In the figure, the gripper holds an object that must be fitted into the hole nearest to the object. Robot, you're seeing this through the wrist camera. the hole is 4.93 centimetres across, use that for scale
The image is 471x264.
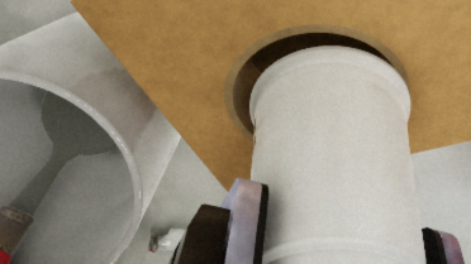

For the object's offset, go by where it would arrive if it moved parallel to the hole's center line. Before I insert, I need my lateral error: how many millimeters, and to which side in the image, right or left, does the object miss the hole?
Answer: 3.6 mm, right
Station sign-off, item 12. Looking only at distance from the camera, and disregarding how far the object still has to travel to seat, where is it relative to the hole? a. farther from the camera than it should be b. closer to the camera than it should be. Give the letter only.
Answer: a
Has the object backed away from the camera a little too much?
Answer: Yes
